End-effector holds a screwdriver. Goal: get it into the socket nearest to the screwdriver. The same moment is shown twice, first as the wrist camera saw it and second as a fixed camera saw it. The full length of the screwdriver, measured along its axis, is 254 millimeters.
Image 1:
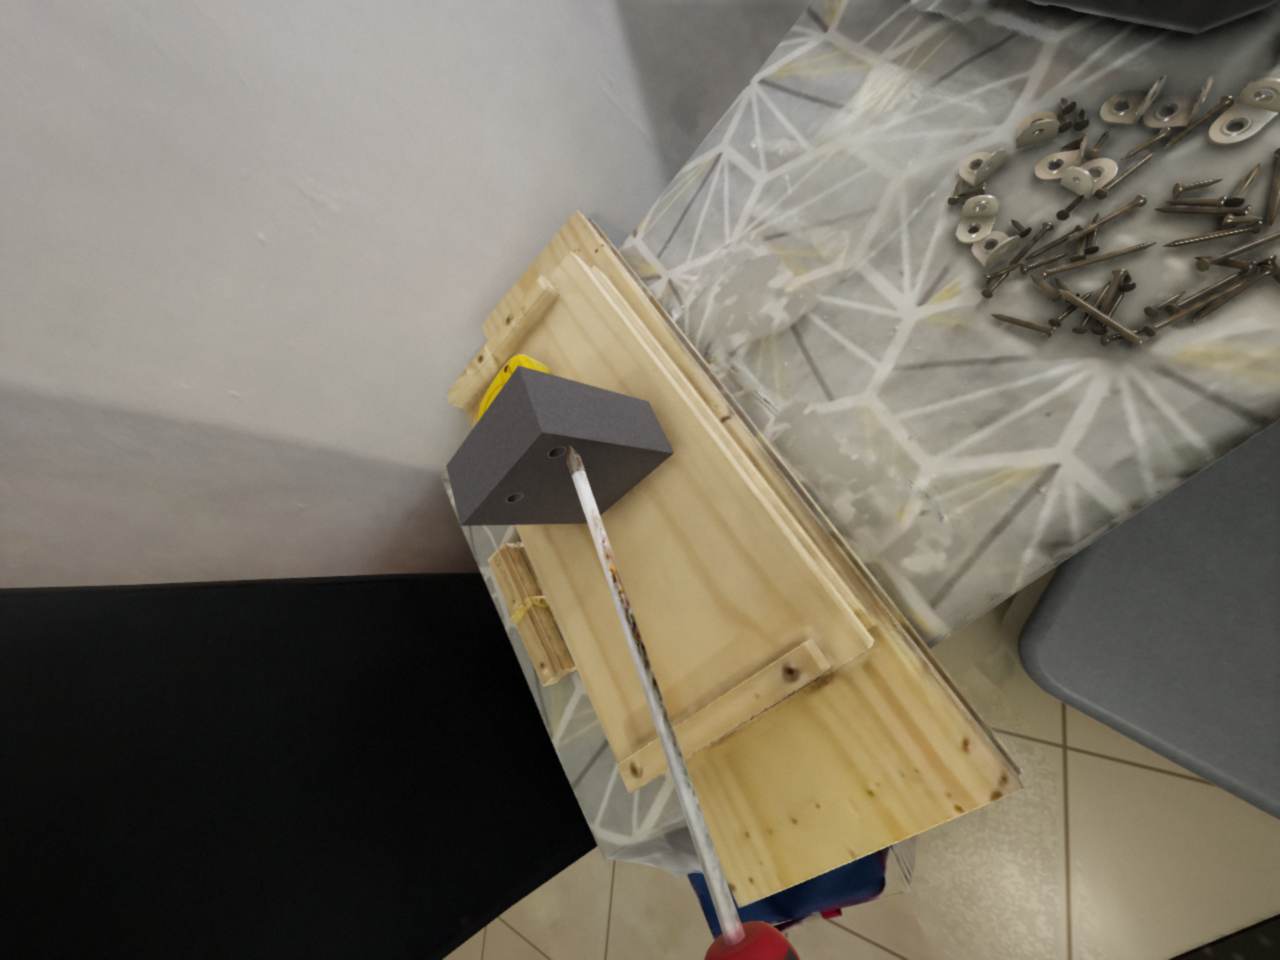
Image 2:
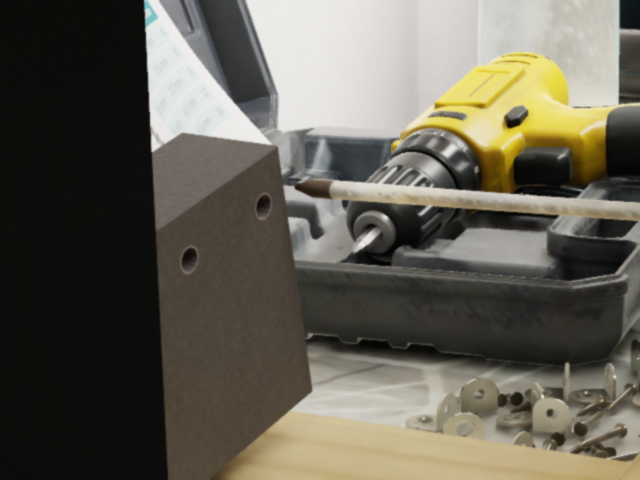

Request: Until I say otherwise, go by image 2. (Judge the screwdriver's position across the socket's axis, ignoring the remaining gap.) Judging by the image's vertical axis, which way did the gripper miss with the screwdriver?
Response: Up

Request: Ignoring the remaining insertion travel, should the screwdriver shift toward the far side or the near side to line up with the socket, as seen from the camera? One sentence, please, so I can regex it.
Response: It should shift toward the near side.

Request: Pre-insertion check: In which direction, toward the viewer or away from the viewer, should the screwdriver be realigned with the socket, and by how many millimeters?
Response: Toward the viewer, 7 mm

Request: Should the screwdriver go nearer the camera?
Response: Yes

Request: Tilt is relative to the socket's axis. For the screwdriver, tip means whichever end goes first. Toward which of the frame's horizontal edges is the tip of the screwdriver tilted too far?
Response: Toward the bottom edge

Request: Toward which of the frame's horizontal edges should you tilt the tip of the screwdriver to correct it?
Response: Toward the top edge
